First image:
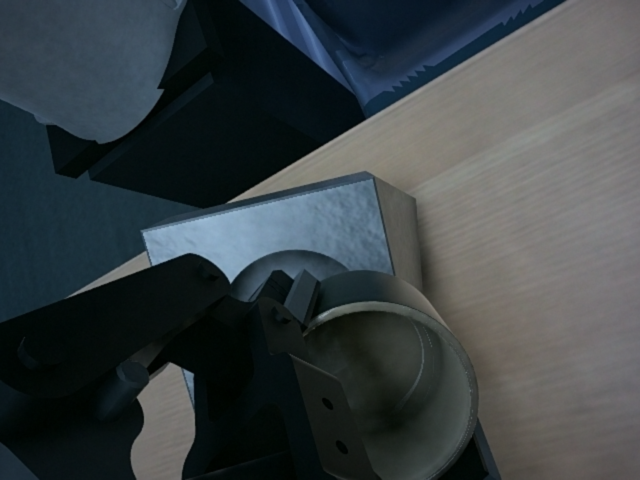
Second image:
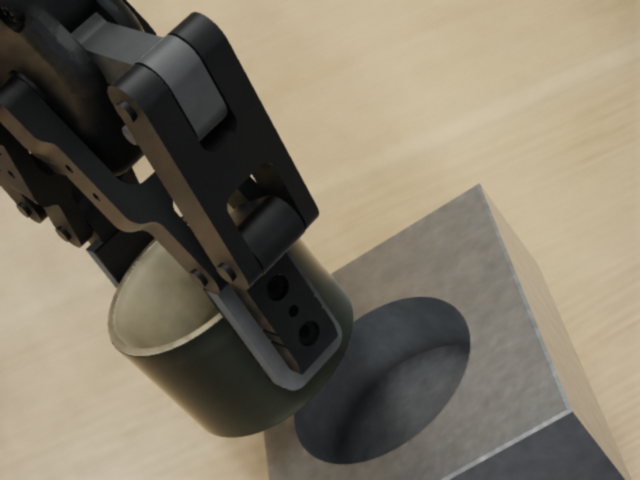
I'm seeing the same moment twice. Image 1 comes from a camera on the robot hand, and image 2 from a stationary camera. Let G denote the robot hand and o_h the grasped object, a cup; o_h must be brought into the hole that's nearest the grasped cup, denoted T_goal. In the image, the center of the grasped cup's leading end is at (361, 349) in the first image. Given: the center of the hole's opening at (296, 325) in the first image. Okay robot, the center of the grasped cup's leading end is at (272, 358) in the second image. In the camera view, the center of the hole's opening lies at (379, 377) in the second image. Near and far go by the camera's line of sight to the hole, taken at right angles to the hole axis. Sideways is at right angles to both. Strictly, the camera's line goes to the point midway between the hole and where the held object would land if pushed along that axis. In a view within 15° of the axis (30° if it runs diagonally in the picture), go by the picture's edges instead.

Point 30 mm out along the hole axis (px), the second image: (321, 310)
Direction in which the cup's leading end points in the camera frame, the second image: [0.55, 0.65, 0.53]
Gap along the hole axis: 20.3 mm
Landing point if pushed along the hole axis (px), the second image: (312, 400)
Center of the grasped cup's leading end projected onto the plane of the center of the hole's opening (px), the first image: (358, 328)
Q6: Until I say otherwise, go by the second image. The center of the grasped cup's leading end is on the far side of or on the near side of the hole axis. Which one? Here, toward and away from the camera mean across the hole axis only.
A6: Far side
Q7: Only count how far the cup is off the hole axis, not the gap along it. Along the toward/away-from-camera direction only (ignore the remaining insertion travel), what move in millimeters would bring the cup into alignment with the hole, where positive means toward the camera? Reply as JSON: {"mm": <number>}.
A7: {"mm": 13.4}
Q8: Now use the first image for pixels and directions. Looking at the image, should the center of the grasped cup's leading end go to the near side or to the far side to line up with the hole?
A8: Near side
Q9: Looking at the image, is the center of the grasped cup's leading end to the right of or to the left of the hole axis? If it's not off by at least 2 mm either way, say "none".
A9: Right
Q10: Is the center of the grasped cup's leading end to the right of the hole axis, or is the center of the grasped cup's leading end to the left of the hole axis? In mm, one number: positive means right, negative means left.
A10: +22.9
